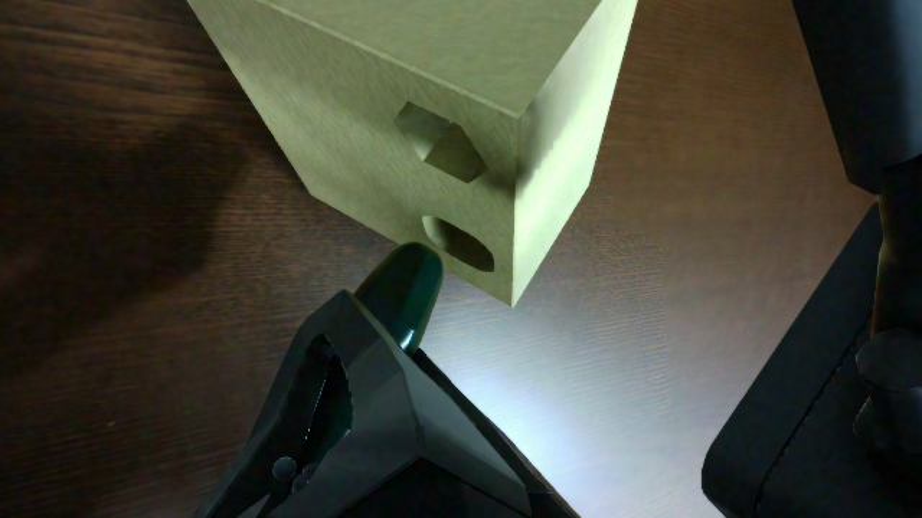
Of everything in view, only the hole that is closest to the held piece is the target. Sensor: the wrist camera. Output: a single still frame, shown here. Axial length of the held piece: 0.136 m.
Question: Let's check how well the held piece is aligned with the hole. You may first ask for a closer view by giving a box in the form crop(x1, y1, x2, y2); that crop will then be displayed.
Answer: crop(190, 178, 530, 518)
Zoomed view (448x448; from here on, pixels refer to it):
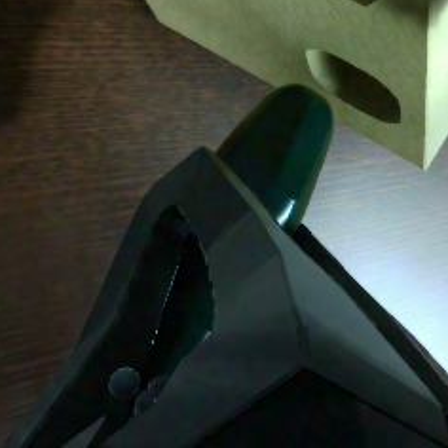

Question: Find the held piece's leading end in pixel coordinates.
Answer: [312, 91]

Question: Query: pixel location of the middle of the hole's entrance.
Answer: [353, 87]

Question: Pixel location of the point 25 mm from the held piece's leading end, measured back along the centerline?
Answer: [249, 202]

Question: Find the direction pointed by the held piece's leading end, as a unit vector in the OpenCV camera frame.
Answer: [0.44, -0.82, 0.37]

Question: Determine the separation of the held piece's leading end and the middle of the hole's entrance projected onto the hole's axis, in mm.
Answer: 3

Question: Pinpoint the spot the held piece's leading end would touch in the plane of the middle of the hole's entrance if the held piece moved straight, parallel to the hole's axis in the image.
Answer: [319, 80]

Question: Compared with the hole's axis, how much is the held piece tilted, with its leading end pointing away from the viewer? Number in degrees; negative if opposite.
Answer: 5

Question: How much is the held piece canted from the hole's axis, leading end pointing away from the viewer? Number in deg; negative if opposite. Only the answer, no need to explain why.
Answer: 5

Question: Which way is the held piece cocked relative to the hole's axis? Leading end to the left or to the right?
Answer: left

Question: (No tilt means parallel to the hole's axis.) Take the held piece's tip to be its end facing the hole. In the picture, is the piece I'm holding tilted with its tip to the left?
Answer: Yes

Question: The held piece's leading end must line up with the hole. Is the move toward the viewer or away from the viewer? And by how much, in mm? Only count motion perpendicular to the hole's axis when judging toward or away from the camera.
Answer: 8 mm toward

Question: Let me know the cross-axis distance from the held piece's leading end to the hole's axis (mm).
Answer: 10
